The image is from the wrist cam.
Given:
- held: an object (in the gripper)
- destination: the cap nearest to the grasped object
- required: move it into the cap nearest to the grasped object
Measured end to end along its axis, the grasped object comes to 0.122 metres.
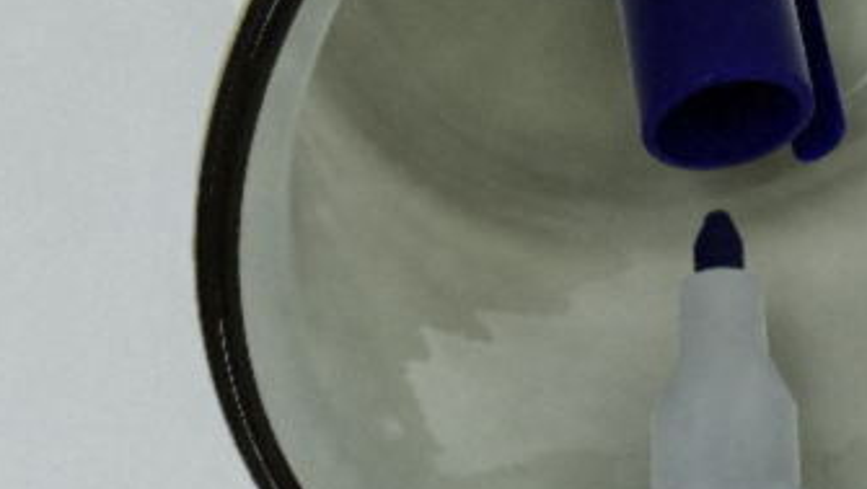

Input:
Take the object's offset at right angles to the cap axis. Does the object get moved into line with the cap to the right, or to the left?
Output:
right
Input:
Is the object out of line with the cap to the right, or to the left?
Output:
left
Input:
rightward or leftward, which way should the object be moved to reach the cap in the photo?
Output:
rightward
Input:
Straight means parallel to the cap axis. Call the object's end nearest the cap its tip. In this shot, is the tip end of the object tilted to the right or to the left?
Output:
It's tilted to the right.
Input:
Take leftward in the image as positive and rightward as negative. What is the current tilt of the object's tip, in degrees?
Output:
-8°
